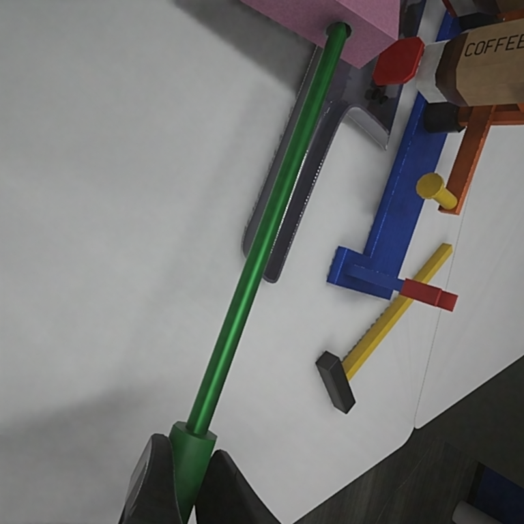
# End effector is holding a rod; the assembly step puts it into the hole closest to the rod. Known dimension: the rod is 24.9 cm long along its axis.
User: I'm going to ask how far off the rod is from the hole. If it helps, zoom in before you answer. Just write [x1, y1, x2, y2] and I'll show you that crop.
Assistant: [290, 0, 400, 110]
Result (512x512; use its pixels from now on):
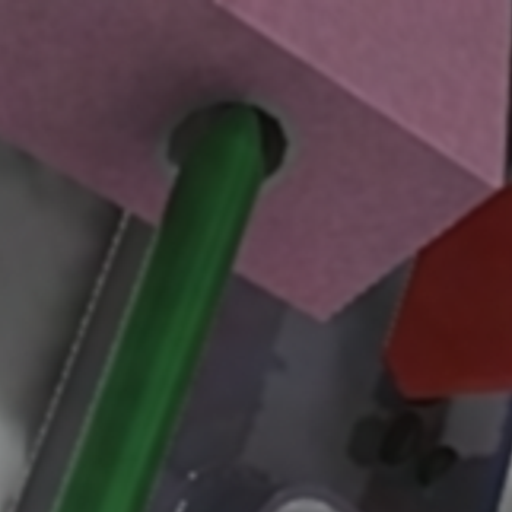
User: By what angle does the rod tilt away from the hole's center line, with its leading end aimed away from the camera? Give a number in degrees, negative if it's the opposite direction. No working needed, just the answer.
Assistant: 4
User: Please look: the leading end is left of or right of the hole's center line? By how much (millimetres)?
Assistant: Right, 1.5 mm
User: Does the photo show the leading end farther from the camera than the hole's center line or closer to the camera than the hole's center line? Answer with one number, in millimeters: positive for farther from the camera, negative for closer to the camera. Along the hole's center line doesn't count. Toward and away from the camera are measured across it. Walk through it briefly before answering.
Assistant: Leading end at (243, 114), hole at (226, 149)
Gap along the axis ≈ 3.1 mm
Pushed straight in, it lands at (245, 89)
Its miss has a component of 59.5 px closer to the camera
Scale that way ≈ 7.11 px/mm
Offset = 59.5 / 7.11 = 8.4 mm
=> -8.4
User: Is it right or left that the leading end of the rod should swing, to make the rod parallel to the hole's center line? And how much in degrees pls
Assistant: Left, 12°
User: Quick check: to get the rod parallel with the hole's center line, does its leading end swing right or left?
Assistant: Left
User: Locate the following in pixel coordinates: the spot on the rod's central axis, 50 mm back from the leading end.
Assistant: (106, 495)
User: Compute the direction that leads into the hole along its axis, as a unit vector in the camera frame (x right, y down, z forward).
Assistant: [0.11, -0.98, 0.18]
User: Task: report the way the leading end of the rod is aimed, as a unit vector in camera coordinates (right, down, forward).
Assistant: [0.33, -0.92, 0.21]
